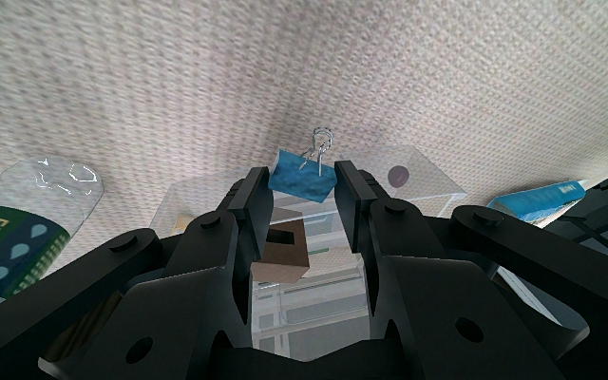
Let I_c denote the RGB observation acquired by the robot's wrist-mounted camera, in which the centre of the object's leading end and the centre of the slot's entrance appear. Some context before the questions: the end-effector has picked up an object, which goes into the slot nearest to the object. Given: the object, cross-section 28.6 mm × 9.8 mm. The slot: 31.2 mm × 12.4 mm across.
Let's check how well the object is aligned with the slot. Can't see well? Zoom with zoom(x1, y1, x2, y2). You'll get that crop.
zoom(100, 80, 380, 360)
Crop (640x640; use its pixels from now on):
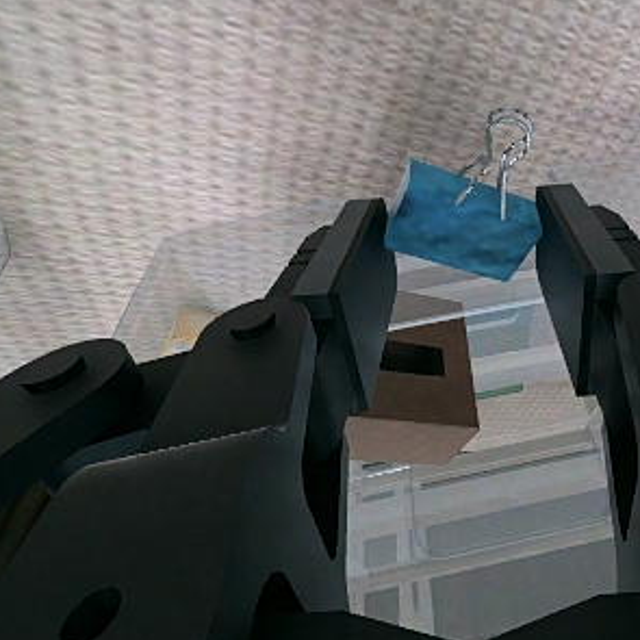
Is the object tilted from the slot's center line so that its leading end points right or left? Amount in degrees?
0.4 deg left
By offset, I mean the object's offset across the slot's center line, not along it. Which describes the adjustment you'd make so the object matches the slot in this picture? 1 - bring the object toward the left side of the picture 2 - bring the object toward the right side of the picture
2
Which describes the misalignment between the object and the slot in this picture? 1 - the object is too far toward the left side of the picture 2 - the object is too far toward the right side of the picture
1
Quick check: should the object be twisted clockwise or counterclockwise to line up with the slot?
counterclockwise
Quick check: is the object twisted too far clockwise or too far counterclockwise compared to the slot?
clockwise
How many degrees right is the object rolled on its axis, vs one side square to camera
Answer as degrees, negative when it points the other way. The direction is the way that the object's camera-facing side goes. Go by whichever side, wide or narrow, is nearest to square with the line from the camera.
20.1
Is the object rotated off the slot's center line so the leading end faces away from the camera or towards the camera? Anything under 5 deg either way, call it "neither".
neither
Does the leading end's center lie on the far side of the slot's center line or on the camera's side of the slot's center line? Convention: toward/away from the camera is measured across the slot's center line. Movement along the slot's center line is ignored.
camera's side
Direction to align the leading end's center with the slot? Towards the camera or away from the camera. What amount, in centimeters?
2.04 cm away
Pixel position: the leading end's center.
(446, 252)
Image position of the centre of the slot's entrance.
(402, 356)
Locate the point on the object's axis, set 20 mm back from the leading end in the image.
(486, 181)
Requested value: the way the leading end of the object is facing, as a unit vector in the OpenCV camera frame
[-0.41, 0.69, 0.60]
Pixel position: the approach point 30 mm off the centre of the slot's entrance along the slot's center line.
(433, 303)
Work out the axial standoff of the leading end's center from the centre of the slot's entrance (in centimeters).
6.57
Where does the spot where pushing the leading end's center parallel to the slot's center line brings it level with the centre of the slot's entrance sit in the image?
(366, 399)
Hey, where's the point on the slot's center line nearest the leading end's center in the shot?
(483, 217)
